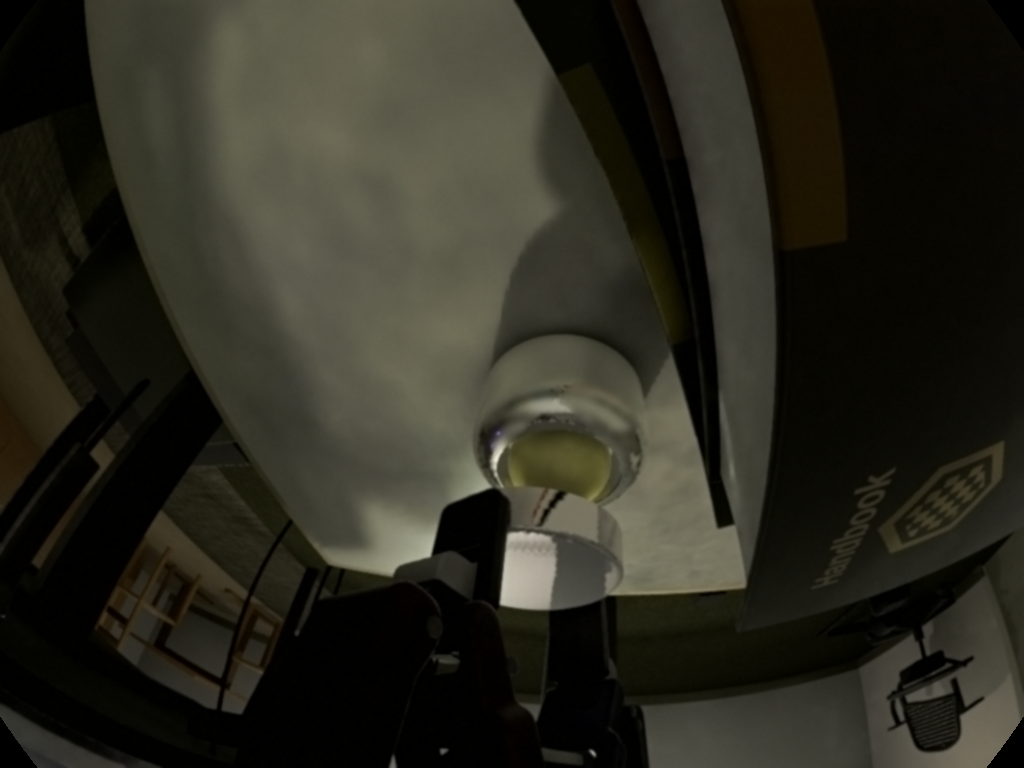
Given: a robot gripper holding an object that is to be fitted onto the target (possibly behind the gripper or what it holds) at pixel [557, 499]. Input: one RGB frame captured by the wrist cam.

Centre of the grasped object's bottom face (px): (531, 540)
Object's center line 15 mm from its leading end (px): (527, 577)
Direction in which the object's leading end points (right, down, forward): [0.12, -0.62, 0.78]
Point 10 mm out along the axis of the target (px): (555, 520)
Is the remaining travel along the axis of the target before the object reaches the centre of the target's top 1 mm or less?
No
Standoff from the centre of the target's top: 19 mm
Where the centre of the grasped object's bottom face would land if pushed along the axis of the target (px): (536, 497)
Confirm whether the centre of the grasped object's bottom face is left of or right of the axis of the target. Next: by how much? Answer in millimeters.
Left, 8 mm
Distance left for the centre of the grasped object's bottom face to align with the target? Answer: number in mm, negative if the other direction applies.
-8
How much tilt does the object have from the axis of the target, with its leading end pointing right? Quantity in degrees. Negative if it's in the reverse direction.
0
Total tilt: 0 deg
